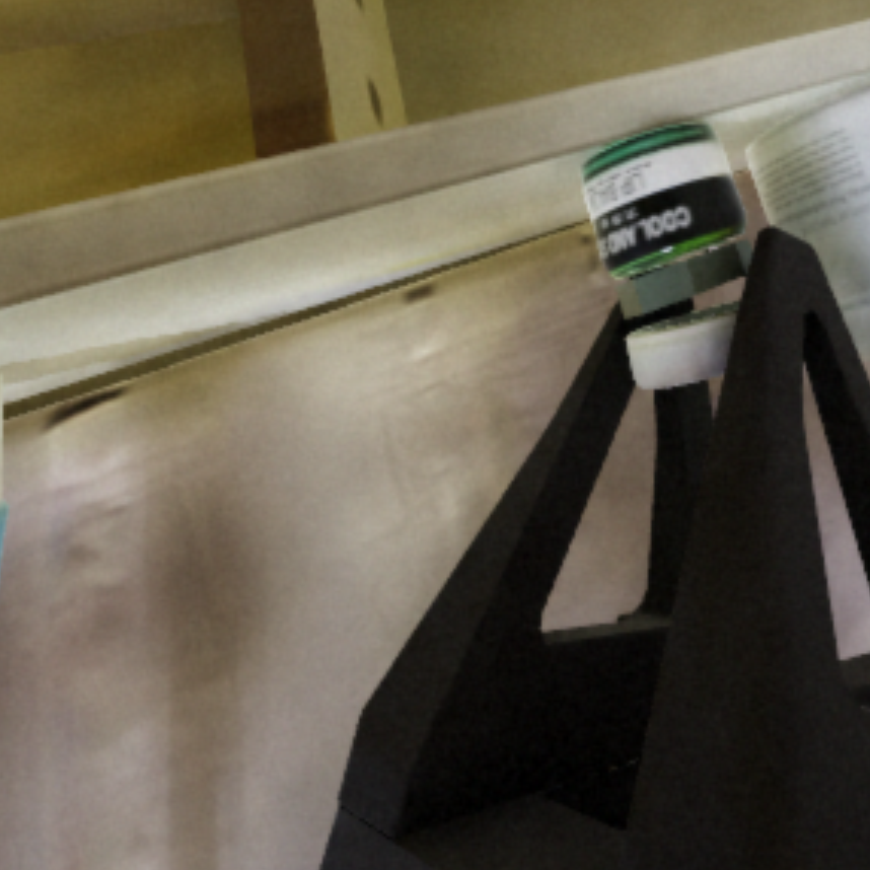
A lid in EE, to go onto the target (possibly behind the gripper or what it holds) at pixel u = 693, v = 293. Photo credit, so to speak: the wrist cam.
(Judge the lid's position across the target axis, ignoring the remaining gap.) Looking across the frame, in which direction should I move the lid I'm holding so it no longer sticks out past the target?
To the left.
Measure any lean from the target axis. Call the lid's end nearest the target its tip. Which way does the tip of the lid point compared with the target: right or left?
Right
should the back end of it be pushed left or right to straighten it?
right
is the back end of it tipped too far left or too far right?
left
